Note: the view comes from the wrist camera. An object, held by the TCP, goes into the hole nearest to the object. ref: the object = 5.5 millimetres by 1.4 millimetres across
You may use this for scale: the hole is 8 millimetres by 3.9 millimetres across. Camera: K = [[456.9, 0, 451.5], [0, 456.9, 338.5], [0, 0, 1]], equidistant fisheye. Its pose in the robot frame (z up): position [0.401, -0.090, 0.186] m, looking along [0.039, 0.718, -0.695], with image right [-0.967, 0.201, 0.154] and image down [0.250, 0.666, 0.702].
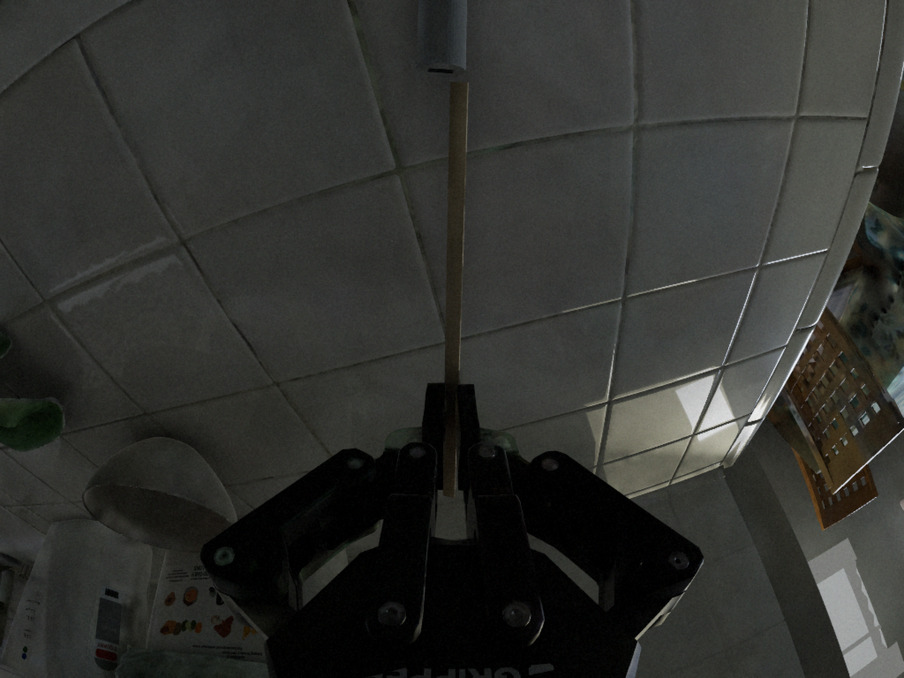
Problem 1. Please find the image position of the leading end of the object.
[459, 81]
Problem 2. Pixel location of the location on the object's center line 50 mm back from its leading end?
[455, 236]
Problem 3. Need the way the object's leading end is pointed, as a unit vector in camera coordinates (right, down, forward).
[0.02, -0.88, -0.47]
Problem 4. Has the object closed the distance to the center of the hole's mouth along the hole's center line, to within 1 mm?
No
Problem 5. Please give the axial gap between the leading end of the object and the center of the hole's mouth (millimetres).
4 mm
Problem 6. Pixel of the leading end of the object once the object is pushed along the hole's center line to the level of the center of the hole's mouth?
[459, 70]
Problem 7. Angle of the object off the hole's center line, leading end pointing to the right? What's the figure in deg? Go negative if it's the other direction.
0
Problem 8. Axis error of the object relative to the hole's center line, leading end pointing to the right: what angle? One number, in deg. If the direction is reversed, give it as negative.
0
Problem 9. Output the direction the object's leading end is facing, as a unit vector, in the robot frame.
[-0.26, -0.92, -0.29]
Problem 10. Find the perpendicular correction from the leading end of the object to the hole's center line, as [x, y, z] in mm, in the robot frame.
[5.4, -0.9, -1.5]
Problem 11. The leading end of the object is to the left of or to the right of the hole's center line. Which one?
Right
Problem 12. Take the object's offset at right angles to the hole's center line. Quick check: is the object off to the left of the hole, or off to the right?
It's off to the right.
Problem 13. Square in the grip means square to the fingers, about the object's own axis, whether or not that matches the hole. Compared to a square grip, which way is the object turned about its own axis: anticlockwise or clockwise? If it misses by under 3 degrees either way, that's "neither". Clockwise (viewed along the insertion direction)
Anticlockwise
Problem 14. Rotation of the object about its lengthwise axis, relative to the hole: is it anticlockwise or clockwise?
Anticlockwise
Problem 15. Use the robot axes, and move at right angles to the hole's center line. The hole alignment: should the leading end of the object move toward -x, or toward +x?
+x
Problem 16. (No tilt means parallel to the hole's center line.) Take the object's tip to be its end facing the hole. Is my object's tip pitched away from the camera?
No.
